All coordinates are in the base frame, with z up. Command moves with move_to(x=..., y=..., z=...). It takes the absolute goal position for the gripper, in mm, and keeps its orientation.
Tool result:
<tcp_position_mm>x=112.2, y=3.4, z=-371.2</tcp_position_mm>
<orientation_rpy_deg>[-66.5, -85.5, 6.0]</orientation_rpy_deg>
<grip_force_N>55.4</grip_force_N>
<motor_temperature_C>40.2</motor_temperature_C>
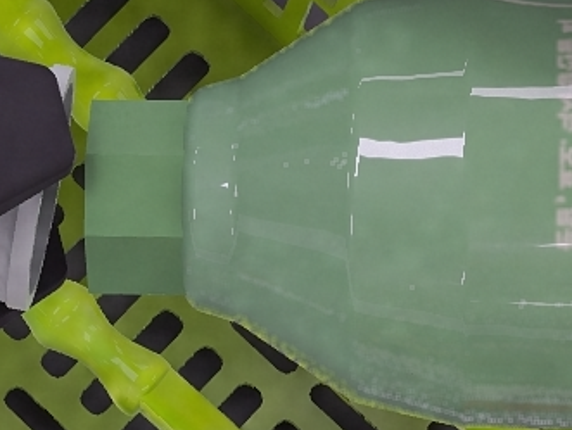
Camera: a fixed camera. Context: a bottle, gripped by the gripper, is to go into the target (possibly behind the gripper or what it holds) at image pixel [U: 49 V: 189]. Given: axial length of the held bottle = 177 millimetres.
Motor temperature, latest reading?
40.2 C
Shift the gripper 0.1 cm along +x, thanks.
move_to(x=113.2, y=3.4, z=-371.2)
